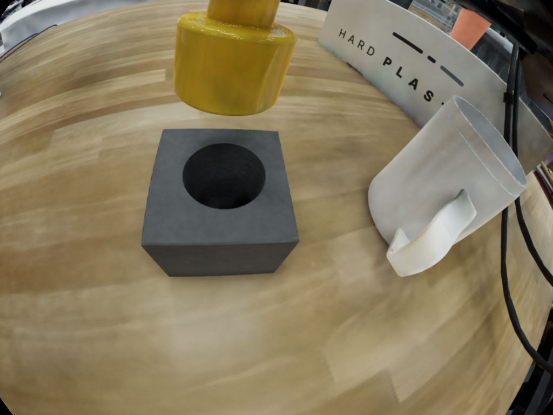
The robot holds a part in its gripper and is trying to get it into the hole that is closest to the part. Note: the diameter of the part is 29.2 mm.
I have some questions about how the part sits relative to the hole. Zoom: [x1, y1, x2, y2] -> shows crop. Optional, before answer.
[120, 0, 410, 290]
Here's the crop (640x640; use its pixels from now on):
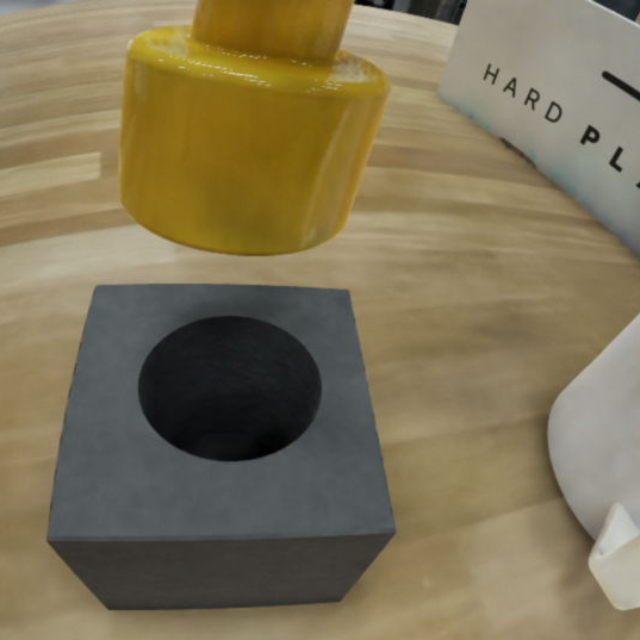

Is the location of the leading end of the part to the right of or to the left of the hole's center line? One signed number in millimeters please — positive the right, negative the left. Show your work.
Leading end at [234, 197], hole at [230, 380]
Gap along the axis ≈ 30.8 mm
Pushed straight in, it lands at [224, 355]
Its miss has a component of 6.6 px to the left
Scale that way ≈ 5.99 px/mm
Offset = 6.6 / 5.99 = 1.1 mm
Final answer: -1.1

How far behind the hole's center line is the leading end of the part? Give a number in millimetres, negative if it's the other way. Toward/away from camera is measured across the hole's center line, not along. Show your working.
Leading end at [234, 197], hole at [230, 380]
Gap along the axis ≈ 30.8 mm
Pushed straight in, it lands at [224, 355]
Its miss has a component of 25.5 px away from the viewer
Scale that way ≈ 4.62 px/mm
Offset = 25.5 / 4.62 = 5.5 mm
Final answer: +5.5

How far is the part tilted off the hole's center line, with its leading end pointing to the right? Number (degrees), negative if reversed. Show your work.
Leading end at [234, 197]
20 mm back along its center line: [265, 47]
If it were straight, that would be at [251, 48]
The difference has a component of 13.1 px to the right
At about 9.42 px/mm, that's 13.1 / 9.42 = 1.4 mm
Its rear end leans asin(1.4 / 20) = 4° that way, so its leading end points to the left
Final answer: -4

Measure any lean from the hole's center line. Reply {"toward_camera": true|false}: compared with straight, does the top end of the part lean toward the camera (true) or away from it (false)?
{"toward_camera": false}

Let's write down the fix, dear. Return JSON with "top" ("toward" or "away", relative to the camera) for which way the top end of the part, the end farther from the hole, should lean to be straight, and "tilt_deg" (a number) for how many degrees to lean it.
{"top": "toward", "tilt_deg": 4}
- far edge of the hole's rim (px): [232, 315]
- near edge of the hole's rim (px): [228, 462]
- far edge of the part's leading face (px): [239, 154]
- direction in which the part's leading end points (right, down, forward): [-0.27, 0.55, 0.79]
